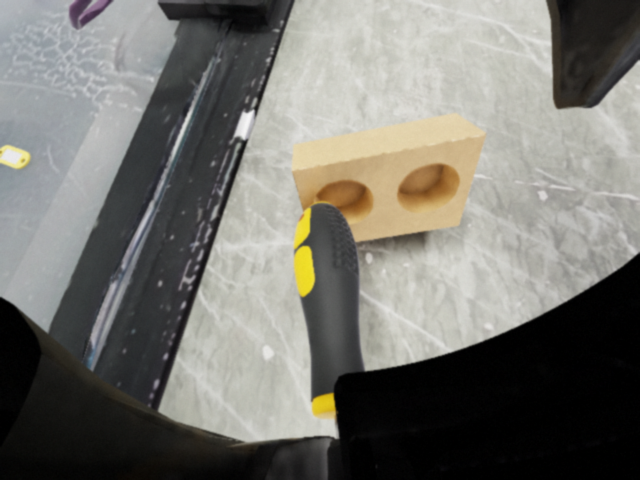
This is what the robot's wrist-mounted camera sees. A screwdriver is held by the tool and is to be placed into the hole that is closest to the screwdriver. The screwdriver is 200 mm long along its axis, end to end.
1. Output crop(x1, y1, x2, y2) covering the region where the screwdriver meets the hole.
crop(240, 90, 500, 350)
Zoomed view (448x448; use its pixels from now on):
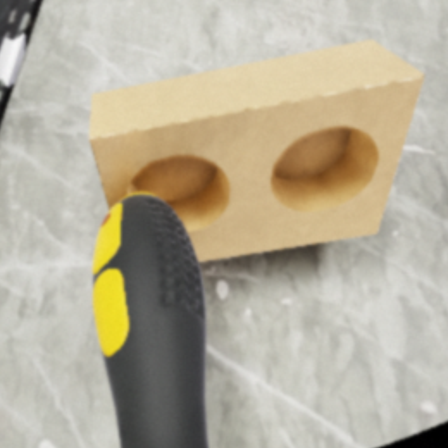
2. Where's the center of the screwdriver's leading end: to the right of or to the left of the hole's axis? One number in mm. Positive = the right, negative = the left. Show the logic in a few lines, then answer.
Leading end at (139, 209), hole at (179, 197)
Gap along the axis ≈ 3.0 mm
Pushed straight in, it lands at (139, 204)
Its miss has a component of 40.6 px to the left
Scale that way ≈ 2.81 px/mm
Offset = 40.6 / 2.81 = 14.4 mm
=> -14.4
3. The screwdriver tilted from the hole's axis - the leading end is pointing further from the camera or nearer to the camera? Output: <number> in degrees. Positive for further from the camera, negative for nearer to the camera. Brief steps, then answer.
If it were straight, the screwdriver would be seen about 37° from end-on
It's seen about 39° from end-on
Its tail end leans 39 - 37 = 2° further from the camera, so its leading end points nearer to the camera
=> -2
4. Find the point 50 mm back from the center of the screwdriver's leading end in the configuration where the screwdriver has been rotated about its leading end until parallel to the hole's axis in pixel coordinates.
(149, 323)
